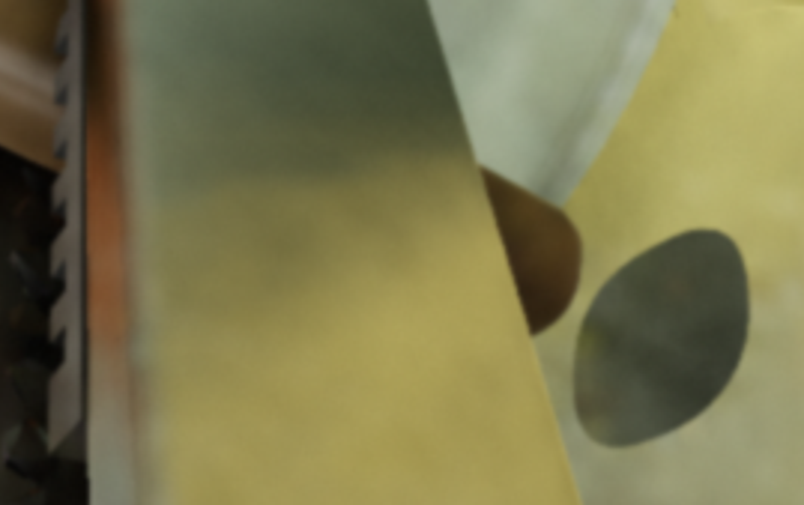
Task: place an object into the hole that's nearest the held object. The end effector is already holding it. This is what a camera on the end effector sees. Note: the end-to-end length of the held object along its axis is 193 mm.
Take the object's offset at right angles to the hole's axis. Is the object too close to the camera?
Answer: No.
